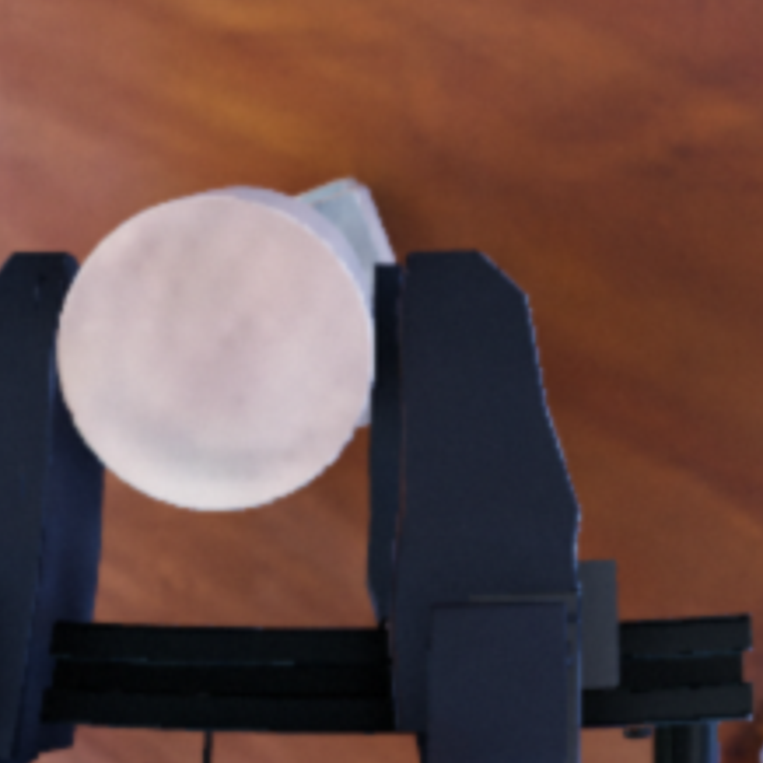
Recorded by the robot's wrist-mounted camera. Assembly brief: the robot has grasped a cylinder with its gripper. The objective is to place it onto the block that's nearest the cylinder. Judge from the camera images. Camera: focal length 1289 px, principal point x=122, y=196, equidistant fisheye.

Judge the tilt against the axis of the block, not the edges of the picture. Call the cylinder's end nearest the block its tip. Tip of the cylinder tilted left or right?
Left
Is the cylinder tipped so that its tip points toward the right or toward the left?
Its tip points toward the left.
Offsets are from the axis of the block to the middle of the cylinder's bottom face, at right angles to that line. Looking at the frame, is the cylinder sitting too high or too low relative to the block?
Too high
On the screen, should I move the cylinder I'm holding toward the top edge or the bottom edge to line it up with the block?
bottom
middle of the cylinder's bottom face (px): x=241, y=317
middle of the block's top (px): x=283, y=335
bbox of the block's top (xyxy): [133, 184, 437, 478]
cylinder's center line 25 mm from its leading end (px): x=218, y=350
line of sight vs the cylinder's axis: 9 deg
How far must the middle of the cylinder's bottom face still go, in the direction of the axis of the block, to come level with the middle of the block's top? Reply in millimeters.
Unclear from nearly end-on: roughly 7 to 25 mm. A side view would help.
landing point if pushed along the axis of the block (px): x=269, y=297
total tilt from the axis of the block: 6 deg
